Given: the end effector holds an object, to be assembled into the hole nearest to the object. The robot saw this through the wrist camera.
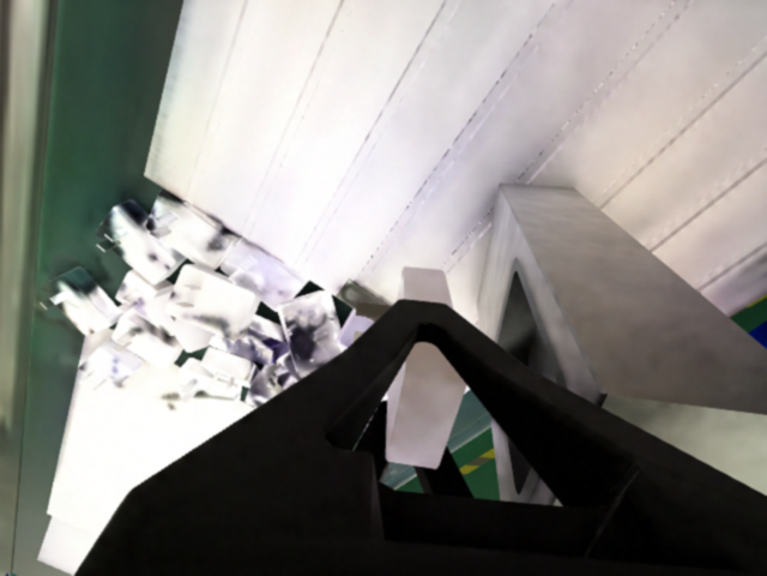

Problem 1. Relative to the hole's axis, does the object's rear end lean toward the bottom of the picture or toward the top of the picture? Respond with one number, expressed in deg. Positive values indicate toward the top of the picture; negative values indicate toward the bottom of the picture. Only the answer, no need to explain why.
0
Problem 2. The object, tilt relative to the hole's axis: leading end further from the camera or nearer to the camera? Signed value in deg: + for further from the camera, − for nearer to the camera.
10
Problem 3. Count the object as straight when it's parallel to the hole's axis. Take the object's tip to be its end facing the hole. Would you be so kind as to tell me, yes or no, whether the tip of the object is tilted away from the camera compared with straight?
Yes
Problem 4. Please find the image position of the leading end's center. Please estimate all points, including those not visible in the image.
(440, 357)
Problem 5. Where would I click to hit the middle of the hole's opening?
(516, 368)
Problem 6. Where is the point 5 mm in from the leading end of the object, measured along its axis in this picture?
(425, 355)
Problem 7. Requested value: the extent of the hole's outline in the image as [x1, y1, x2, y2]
[493, 266, 560, 501]
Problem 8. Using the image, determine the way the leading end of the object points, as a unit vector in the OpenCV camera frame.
[0.99, 0.13, 0.03]
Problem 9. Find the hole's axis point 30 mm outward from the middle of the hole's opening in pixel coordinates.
(418, 356)
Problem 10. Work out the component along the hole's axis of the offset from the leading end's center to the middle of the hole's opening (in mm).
23.0
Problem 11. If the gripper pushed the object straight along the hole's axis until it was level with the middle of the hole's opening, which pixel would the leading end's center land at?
(516, 366)
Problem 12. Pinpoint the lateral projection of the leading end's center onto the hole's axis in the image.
(440, 359)
